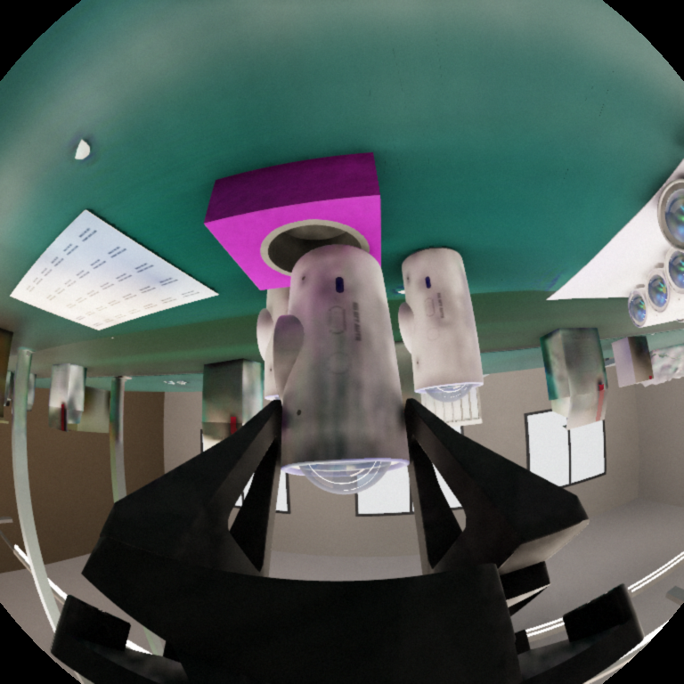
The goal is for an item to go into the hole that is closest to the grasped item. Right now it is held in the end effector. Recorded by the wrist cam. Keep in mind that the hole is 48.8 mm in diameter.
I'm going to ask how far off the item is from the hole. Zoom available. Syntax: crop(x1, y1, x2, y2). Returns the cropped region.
crop(120, 180, 540, 600)
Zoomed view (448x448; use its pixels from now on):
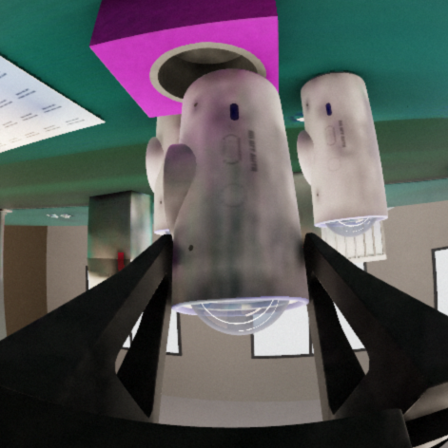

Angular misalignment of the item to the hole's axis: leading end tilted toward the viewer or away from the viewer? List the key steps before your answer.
If it were straight, the item would be seen about 62° from end-on
It's seen about 46° from end-on
Its back end leans 62 - 46 = 16° toward the viewer, so its leading end points away from the viewer
Final answer: away

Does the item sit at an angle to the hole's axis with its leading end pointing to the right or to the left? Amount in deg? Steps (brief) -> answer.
Leading end at [231, 104]
50 mm back along its center line: [235, 194]
If it were straight, that would be at [235, 204]
The difference has a component of 0.7 px to the left
At about 2.36 px/mm, that's 0.7 / 2.36 = 0.3 mm
Its back end leans asin(0.3 / 50) = 0° that way
Final answer: 0°

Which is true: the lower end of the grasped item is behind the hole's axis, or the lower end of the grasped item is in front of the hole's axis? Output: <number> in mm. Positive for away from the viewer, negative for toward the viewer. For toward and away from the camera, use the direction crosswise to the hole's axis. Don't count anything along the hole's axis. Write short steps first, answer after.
Leading end at [231, 104], hole at [207, 78]
Gap along the axis ≈ 10.7 mm
Pushed straight in, it lands at [230, 85]
Its miss has a component of 7.7 px away from the viewer
Scale that way ≈ 1.06 px/mm
Offset = 7.7 / 1.06 = 7.3 mm
Final answer: 7.3
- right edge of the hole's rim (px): [257, 78]
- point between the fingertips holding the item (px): [238, 247]
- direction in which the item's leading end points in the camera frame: [-0.04, -0.85, 0.52]
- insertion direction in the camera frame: [-0.04, -0.96, 0.27]
